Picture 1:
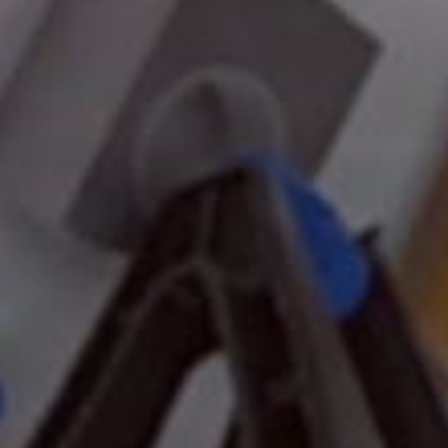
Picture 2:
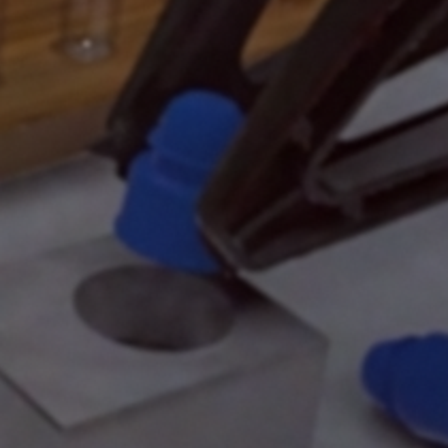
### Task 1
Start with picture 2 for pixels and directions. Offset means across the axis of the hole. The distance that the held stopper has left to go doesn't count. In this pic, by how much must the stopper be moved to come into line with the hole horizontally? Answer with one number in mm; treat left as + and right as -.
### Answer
+1.5 mm
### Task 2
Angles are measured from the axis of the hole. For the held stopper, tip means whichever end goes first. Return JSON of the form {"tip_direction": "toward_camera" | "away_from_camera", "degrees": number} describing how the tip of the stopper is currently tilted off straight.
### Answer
{"tip_direction": "toward_camera", "degrees": 4.8}
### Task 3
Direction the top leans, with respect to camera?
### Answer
Away from the camera.
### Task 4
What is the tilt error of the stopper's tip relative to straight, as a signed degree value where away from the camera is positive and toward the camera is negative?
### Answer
-4.8°
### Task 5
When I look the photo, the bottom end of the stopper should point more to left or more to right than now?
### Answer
right
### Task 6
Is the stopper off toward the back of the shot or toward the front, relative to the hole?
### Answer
Toward the back
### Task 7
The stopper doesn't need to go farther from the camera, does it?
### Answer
No, it doesn't.
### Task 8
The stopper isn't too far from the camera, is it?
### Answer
Yes, it is.
